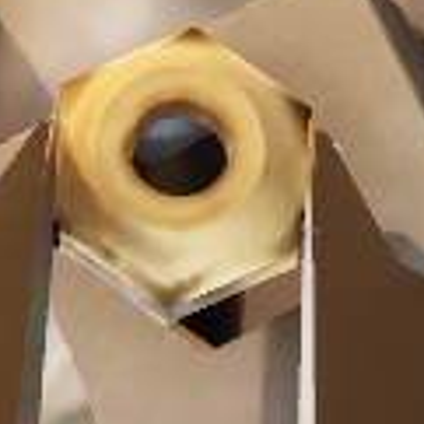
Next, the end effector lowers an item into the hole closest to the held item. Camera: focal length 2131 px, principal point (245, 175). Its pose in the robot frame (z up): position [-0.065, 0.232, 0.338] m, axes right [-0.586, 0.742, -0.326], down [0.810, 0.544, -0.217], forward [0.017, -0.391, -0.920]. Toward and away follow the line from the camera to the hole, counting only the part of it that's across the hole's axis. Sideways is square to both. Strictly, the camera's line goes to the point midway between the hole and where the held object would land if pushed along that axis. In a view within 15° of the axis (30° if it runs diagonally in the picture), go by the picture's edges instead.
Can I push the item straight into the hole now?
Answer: No. Swing the item's back end 10.0° toward the bottom of the picture and 18.4° to the far side, pivoting on its leading end. Then guide it straight in.
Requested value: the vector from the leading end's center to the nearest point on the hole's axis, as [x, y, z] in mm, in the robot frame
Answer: [0.1, 0.5, 0.0]
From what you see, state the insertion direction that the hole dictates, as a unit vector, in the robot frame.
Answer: [0.00, 0.00, -1.00]
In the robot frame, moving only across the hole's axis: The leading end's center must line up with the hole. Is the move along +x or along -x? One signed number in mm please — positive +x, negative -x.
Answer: 0
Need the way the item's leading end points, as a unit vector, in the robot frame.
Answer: [0.20, -0.29, -0.93]
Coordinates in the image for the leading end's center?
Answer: (179, 188)
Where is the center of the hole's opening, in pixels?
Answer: (219, 213)
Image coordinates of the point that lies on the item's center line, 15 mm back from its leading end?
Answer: (179, 155)
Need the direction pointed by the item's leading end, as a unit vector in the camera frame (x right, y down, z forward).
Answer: [-0.03, 0.21, 0.98]
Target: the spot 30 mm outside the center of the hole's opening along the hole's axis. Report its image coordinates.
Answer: (109, 148)
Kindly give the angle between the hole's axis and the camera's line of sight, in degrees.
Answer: 23.1°
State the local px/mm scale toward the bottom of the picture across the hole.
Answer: 9.6
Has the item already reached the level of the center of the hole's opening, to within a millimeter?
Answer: No
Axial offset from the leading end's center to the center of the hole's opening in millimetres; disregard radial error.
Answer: 11 mm
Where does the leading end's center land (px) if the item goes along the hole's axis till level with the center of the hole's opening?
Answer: (217, 210)
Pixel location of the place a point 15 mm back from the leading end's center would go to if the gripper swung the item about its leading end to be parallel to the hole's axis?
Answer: (122, 154)
